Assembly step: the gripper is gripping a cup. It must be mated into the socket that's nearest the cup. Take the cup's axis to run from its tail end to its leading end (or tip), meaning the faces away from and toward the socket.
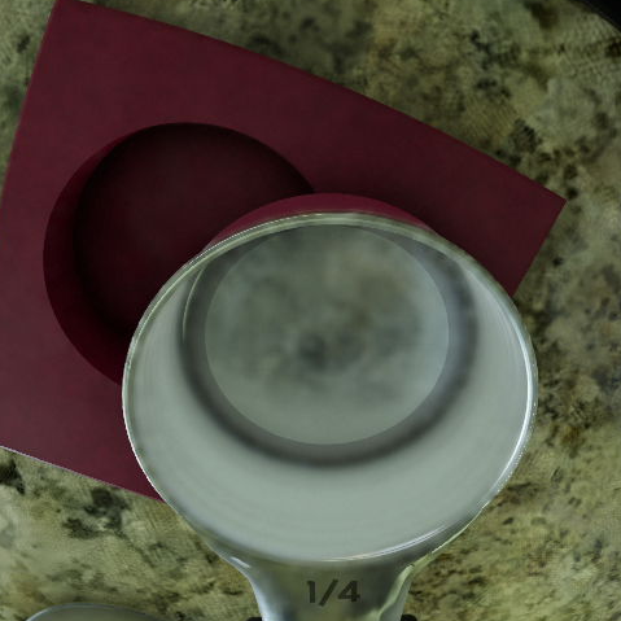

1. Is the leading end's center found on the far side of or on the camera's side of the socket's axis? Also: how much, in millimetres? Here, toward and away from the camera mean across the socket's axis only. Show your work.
Leading end at (327, 342), socket at (185, 274)
Gap along the axis ≈ 11.6 mm
Pushed straight in, it lands at (324, 316)
Its miss has a component of 18.8 px away from the camera
Scale that way ≈ 4.9 px/mm
Offset = 18.8 / 4.9 = 3.8 mm
=> Far side, 3.8 mm
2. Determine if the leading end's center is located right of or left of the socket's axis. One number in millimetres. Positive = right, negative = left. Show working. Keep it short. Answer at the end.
Leading end at (327, 342), socket at (185, 274)
Gap along the axis ≈ 11.6 mm
Pushed straight in, it lands at (324, 316)
Its miss has a component of 145.6 px right
Scale that way ≈ 5.27 px/mm
Offset = 145.6 / 5.27 = 27.6 mm
=> 27.6
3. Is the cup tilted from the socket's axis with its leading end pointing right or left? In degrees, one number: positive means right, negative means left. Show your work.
Leading end at (327, 342)
20 mm back along its center line: (331, 402)
If it were straight, that would be at (333, 400)
The difference has a component of 1.5 px left
At about 6.72 px/mm, that's 1.5 / 6.72 = 0.2 mm
Its tail end leans asin(0.2 / 20) = 1° that way, so its leading end points right
=> 1
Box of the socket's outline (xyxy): [43, 122, 337, 404]
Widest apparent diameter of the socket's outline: 297 px
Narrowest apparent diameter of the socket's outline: 279 px
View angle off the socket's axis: 21°
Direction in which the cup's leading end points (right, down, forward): [0.01, -0.58, 0.82]
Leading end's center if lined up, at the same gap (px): (173, 296)
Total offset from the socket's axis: 27.9 mm
